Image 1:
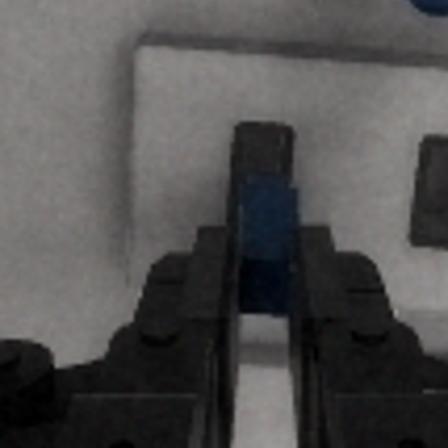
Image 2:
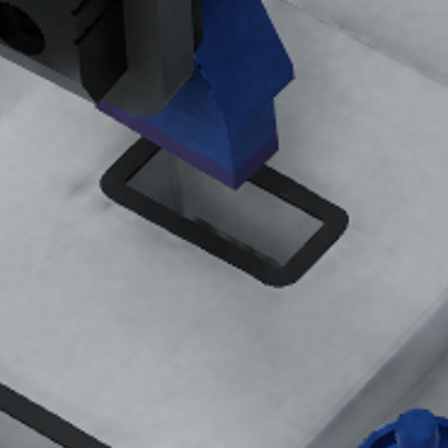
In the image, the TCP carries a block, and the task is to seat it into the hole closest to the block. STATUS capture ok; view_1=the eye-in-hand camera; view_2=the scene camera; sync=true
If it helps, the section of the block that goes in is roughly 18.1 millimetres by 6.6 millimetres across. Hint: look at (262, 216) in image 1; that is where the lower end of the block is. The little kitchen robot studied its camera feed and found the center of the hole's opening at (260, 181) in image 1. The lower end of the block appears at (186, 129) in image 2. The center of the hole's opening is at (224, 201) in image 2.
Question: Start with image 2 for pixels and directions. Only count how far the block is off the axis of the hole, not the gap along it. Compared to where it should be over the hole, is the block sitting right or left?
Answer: left
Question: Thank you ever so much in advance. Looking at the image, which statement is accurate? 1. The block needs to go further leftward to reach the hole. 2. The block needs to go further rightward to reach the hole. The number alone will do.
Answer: 2
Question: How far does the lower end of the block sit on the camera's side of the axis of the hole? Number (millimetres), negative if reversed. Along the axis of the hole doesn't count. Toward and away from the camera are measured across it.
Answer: -1.8
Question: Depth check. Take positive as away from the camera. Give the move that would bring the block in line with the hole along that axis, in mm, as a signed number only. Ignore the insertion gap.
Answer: -1.8
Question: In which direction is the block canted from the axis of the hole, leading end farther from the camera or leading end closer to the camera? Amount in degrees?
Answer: 0.8° farther
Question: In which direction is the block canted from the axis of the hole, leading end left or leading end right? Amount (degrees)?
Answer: 0.6° right
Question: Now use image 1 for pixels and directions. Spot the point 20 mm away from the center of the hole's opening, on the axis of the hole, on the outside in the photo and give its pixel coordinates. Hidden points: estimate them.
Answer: (260, 225)
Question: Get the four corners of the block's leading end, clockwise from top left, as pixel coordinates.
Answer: (249, 169), (285, 173), (274, 262), (239, 259)
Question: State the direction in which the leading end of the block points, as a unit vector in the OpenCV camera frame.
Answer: [-0.05, -0.30, 0.95]
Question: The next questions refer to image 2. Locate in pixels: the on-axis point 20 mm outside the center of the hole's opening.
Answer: (207, 64)
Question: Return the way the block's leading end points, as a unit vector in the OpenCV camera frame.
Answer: [0.09, 0.65, 0.76]
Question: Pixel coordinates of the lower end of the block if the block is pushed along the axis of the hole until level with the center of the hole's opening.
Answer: (194, 191)
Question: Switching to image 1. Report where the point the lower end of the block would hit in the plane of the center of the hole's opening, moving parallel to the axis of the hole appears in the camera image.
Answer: (262, 197)
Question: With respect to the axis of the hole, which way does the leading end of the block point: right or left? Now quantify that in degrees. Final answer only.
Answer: 1.0° left
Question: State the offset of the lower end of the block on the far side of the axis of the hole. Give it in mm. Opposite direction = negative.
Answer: +3.2
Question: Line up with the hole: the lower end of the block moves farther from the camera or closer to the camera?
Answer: closer
